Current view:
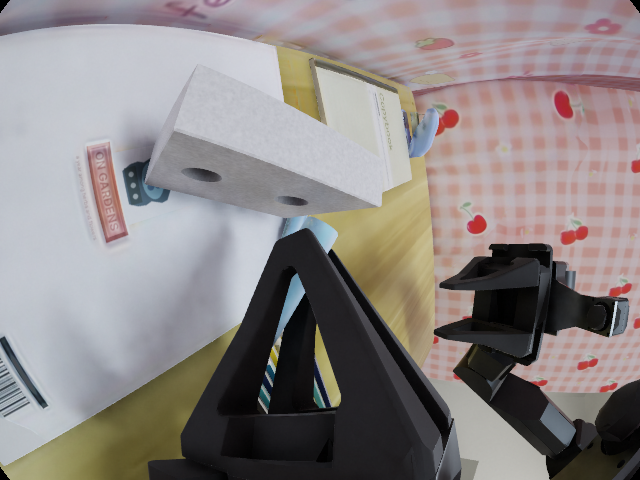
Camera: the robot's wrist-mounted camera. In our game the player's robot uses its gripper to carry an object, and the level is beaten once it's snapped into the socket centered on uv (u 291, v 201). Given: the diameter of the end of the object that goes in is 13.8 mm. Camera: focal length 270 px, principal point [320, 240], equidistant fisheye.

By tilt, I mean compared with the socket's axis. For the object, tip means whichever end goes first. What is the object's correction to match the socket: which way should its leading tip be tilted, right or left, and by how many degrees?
Left, 24 degrees
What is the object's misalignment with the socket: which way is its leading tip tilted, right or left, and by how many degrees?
Right, 24 degrees
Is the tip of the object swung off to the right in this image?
Yes.
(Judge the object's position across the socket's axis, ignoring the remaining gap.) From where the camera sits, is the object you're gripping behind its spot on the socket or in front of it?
In front
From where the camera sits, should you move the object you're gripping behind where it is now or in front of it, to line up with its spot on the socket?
Behind
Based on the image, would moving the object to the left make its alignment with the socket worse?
No
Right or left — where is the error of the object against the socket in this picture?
Right
